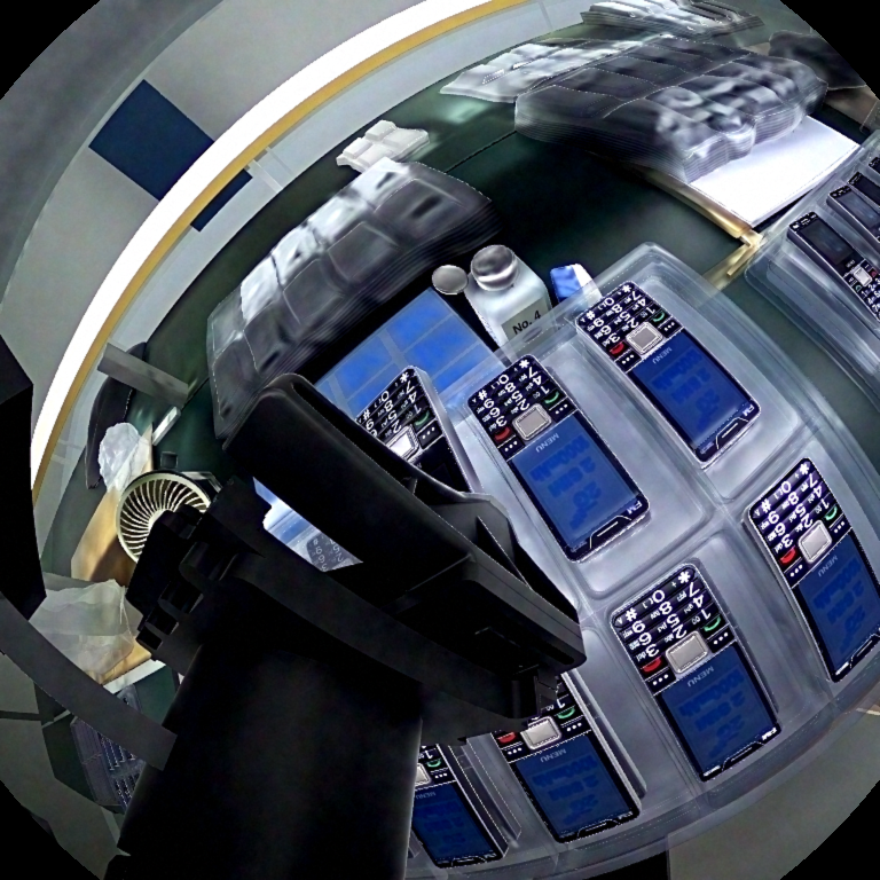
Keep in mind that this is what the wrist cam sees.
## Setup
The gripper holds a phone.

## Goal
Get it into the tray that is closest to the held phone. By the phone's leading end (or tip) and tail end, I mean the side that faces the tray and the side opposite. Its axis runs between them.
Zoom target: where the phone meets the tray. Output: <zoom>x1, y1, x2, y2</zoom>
<zoom>200, 240, 710, 750</zoom>
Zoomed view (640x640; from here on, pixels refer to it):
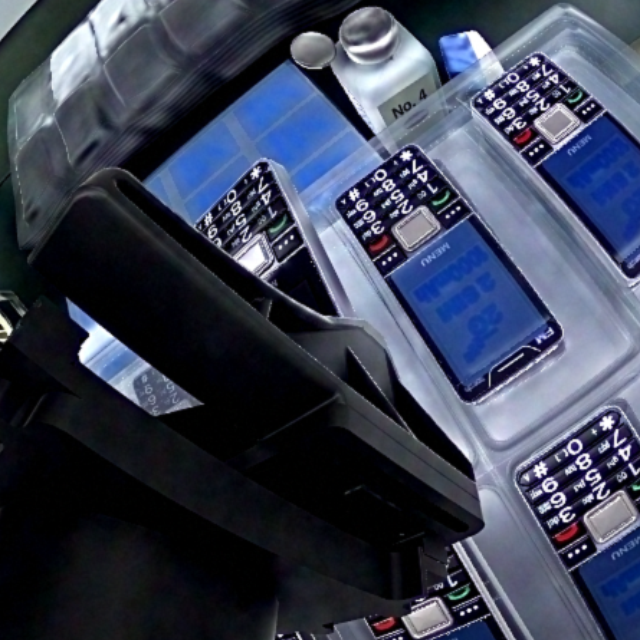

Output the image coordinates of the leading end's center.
(291, 307)

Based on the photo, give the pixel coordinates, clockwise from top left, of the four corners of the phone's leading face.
(215, 234), (286, 167), (404, 411), (298, 467)

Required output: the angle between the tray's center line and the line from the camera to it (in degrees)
24

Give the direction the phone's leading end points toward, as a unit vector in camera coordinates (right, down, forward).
[0.62, 0.24, 0.75]

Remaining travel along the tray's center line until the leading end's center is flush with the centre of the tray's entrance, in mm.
31.3 mm

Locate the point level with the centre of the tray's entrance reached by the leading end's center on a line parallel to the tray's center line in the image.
(322, 321)

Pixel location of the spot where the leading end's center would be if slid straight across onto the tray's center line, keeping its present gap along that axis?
(286, 365)

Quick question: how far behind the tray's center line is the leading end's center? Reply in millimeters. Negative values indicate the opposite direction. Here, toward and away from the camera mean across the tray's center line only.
6.5

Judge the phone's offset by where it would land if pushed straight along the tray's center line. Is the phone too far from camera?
Yes

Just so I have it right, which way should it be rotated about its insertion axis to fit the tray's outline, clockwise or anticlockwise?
Anticlockwise

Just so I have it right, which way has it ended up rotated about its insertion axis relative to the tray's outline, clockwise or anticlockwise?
Clockwise

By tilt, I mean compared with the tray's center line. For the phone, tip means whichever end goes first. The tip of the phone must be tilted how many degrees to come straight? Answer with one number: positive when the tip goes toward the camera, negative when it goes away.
-11°

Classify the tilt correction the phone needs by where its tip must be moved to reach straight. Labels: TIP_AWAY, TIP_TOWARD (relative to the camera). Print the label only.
TIP_AWAY
